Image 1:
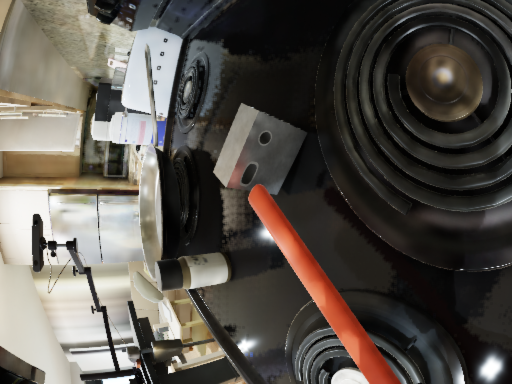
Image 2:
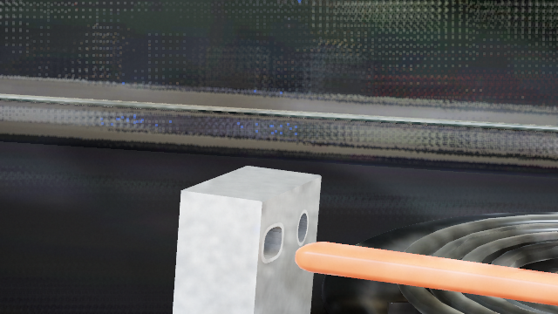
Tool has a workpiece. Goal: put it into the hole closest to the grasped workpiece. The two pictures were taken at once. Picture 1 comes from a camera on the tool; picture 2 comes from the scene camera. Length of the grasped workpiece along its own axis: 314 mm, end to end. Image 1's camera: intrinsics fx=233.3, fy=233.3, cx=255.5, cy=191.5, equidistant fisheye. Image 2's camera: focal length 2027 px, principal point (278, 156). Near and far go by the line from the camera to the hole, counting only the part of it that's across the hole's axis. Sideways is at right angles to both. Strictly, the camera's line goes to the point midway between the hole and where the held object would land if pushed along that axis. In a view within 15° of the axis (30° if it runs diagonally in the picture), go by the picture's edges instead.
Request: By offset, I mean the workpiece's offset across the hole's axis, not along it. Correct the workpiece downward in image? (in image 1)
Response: No
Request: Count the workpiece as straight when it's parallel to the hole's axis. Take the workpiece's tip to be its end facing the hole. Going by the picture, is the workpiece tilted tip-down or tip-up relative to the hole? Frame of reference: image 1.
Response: tip-up
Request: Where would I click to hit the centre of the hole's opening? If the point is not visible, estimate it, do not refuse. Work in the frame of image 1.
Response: (249, 174)
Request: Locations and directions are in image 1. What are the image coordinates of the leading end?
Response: (253, 190)
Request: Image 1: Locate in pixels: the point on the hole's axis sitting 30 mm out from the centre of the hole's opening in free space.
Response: (270, 193)
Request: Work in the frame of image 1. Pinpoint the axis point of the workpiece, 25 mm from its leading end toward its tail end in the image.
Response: (268, 212)
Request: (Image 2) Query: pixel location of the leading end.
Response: (300, 254)
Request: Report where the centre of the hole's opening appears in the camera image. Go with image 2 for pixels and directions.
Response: (272, 242)
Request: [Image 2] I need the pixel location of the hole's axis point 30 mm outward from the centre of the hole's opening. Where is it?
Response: (363, 255)
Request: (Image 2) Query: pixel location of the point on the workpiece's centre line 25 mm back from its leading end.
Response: (373, 264)
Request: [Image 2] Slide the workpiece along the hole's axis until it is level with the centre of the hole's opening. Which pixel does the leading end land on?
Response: (265, 249)
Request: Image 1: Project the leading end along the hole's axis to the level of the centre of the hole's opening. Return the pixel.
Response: (246, 182)
